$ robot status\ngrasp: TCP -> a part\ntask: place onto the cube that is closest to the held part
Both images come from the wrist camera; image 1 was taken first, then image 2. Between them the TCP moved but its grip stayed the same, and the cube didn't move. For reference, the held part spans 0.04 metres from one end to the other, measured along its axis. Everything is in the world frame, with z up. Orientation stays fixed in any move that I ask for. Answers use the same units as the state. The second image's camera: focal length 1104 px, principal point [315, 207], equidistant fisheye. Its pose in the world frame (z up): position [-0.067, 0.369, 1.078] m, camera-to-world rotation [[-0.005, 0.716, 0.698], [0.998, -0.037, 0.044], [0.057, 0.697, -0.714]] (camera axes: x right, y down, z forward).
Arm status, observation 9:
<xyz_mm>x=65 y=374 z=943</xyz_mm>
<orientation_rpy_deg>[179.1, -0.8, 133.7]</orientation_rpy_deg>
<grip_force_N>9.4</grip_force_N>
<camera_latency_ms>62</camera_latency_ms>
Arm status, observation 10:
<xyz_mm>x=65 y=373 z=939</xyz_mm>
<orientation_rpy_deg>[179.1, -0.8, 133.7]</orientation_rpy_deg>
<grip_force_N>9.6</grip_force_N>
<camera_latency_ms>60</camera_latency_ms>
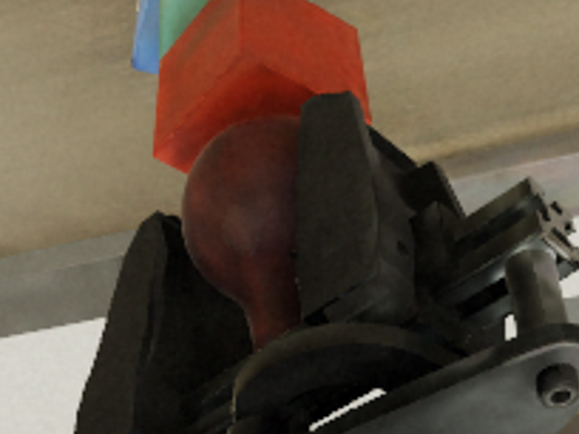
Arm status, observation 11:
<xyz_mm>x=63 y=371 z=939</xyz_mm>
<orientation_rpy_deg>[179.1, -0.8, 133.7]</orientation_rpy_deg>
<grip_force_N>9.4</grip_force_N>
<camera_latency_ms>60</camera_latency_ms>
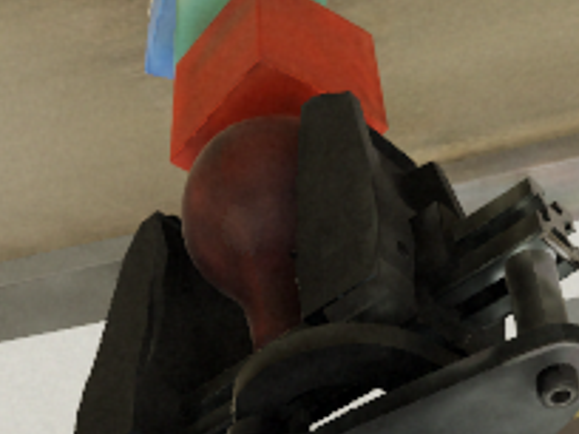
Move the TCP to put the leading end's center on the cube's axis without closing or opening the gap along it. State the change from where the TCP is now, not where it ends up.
x=-2 y=0 z=0

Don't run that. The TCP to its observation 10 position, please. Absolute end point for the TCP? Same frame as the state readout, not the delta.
x=65 y=373 z=939

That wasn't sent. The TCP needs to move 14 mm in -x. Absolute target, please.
x=49 y=371 z=939

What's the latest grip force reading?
9.4 N
